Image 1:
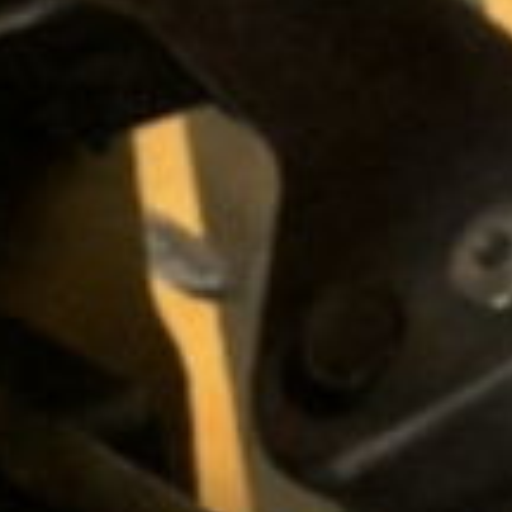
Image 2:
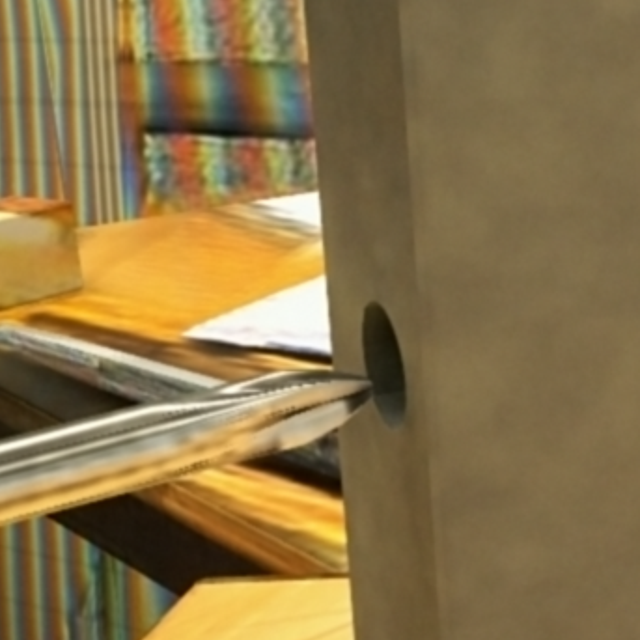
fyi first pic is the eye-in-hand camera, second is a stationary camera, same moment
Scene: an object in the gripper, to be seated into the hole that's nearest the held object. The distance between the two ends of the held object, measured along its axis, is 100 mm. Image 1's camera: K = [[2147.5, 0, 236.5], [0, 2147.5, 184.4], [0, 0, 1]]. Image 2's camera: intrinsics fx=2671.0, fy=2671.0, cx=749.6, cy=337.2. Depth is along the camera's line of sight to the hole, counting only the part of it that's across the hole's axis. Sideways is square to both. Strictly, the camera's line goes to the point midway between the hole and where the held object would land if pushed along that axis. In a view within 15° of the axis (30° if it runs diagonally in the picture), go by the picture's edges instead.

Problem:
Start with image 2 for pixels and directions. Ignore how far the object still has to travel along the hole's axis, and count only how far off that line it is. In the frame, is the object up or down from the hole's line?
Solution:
It's down from the line in the frame.
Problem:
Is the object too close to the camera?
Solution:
Yes.
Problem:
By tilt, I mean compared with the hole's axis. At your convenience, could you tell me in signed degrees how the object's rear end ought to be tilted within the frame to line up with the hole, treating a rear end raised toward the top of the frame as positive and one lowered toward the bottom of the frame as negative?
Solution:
+4°
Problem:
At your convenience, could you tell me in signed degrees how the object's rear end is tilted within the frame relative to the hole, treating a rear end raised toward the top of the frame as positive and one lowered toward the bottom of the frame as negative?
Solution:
-4°
